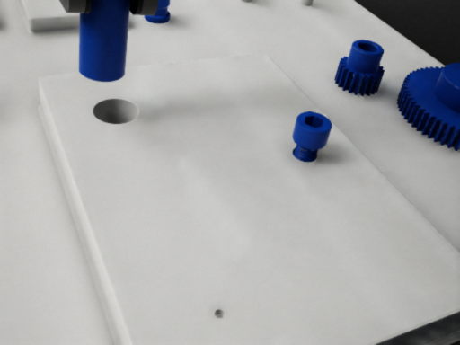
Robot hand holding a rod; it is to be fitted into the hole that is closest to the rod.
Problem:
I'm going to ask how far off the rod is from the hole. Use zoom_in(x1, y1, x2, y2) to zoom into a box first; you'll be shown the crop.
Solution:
zoom_in(10, 0, 210, 200)
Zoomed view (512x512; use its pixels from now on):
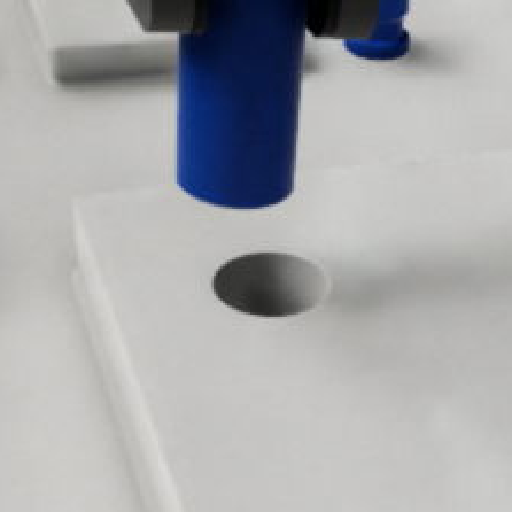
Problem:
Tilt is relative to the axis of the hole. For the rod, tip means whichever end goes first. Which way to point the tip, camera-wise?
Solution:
Away from the camera.
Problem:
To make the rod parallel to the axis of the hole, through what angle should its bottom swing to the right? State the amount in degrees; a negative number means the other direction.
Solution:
4.0
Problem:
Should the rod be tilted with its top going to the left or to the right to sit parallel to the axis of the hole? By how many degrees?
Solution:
left, 4.0°
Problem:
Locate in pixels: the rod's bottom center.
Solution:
(235, 184)
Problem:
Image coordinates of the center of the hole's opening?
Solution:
(271, 283)
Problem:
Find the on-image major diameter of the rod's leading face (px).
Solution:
118 px
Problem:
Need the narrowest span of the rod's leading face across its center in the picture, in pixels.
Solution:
51 px
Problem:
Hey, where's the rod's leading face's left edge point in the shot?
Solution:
(175, 179)
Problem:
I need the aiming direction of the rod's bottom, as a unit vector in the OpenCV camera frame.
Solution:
[-0.18, 0.80, 0.57]
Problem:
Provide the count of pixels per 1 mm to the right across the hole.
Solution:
6.9
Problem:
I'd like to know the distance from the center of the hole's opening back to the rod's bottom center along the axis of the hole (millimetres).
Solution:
16.4 mm
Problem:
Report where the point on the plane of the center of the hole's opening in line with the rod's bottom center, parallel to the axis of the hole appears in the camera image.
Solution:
(238, 281)
